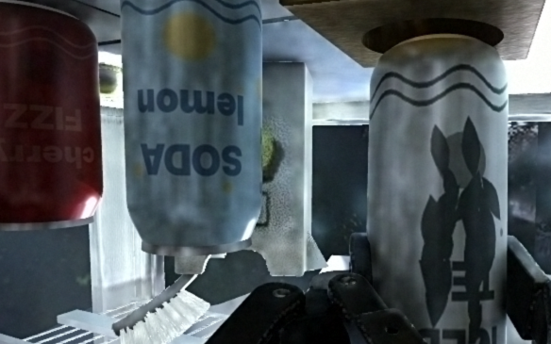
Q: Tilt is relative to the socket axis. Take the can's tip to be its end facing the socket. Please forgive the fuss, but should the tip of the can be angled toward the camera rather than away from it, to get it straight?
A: Yes
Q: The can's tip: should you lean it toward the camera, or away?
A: toward
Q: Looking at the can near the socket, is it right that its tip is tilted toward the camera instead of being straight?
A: No
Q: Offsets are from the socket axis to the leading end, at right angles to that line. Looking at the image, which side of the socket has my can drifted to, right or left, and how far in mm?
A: Right, 2.7 mm
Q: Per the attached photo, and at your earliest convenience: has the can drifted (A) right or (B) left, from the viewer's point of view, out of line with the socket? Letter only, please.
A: A
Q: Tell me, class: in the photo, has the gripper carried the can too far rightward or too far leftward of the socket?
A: It has carried it too far rightward.
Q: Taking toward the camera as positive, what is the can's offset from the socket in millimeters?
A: -3.5 mm
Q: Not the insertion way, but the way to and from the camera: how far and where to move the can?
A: 3.5 mm closer to the camera
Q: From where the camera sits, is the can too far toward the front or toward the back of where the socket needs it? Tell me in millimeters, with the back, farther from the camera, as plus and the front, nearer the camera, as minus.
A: +3.5 mm
